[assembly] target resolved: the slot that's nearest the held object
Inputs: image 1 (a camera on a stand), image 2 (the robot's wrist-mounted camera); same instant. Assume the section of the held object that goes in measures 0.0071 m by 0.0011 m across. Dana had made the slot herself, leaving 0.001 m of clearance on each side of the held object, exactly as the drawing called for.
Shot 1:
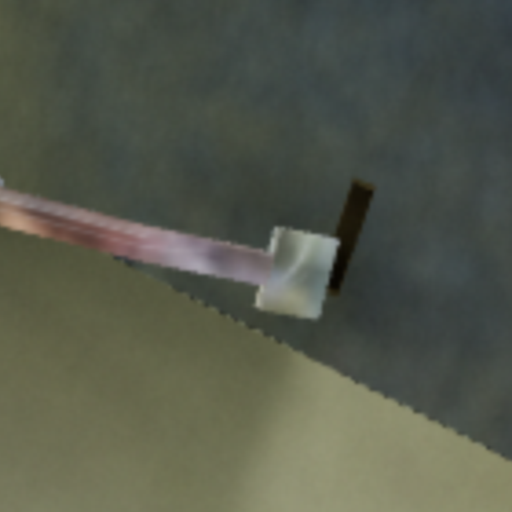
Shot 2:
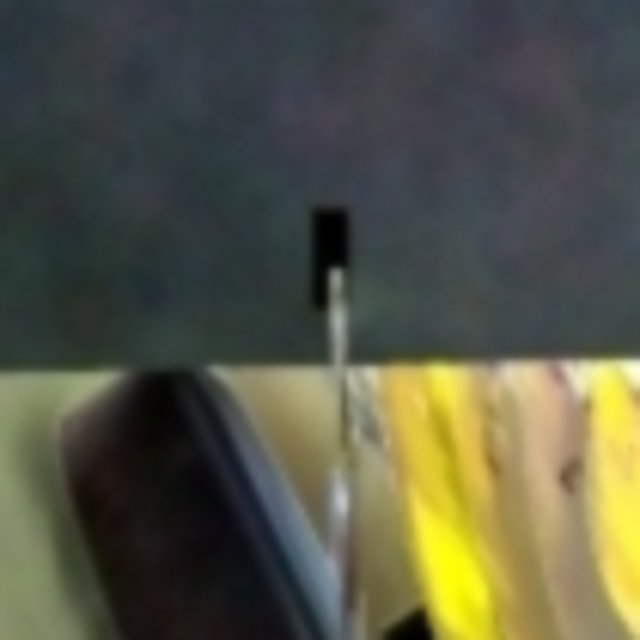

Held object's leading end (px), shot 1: (326, 279)
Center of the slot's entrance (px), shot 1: (345, 237)
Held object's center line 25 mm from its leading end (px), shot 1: (76, 226)
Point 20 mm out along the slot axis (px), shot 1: (155, 175)
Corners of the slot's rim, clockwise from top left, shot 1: (353, 182), (373, 191), (337, 293), (318, 283)
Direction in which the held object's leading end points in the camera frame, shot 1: [0.74, 0.07, 0.67]
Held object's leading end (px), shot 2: (337, 302)
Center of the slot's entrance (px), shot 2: (331, 258)
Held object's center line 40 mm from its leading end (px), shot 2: (344, 548)
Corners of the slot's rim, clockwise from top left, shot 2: (313, 212), (348, 211), (348, 305), (314, 305)
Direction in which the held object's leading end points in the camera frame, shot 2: [-0.07, -0.33, 0.94]
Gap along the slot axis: 0.9 mm
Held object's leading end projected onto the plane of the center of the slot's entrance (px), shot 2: (337, 298)
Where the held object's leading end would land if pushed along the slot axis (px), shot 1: (334, 282)

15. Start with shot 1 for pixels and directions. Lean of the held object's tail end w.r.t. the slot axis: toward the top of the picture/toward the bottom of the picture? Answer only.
Down

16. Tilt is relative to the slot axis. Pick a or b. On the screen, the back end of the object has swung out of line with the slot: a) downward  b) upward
a
